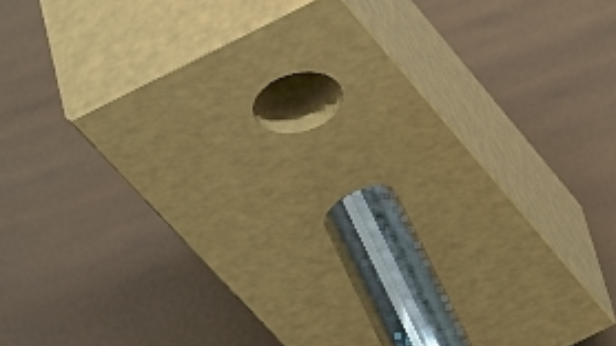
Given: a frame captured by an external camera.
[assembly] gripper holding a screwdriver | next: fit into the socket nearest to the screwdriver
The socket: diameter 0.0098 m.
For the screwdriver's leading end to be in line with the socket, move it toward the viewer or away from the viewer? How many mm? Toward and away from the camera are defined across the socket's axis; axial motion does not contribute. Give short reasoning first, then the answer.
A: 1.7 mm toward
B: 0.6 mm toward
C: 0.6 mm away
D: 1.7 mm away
Leading end at (360, 208), socket at (298, 102)
Gap along the axis ≈ 17.2 mm
Pushed straight in, it lands at (327, 84)
Its miss has a component of 10.1 px toward the viewer
Scale that way ≈ 6.0 px/mm
Offset = 10.1 / 6.0 = 1.7 mm
=> D
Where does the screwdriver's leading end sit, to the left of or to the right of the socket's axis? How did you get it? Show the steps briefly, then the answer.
Leading end at (360, 208), socket at (298, 102)
Gap along the axis ≈ 17.2 mm
Pushed straight in, it lands at (327, 84)
Its miss has a component of 32.7 px to the right
Scale that way ≈ 9.45 px/mm
Offset = 32.7 / 9.45 = 3.5 mm
=> right
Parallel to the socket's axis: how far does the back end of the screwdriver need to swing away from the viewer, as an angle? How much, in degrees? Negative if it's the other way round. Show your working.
If it were straight, the screwdriver would be seen about 52° from end-on
It's seen about 62° from end-on
Its back end leans 62 - 52 = 10° away from the viewer, so its leading end points toward the viewer
=> -10
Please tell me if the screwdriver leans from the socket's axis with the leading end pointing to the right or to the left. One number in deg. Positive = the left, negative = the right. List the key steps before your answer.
Leading end at (360, 208)
10 mm back along its center line: (398, 285)
If it were straight, that would be at (380, 282)
The difference has a component of 16.6 px to the right
At about 9.77 px/mm, that's 16.6 / 9.77 = 1.7 mm
Its back end leans asin(1.7 / 10) = 10° that way, so its leading end points to the left
=> 10
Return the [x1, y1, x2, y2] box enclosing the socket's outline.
[252, 71, 343, 133]
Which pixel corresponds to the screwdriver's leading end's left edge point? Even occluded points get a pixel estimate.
(323, 224)
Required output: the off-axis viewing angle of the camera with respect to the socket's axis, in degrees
51°
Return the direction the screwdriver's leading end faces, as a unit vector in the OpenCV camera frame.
[-0.41, -0.76, 0.50]
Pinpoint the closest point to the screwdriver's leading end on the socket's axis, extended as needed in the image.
(330, 226)
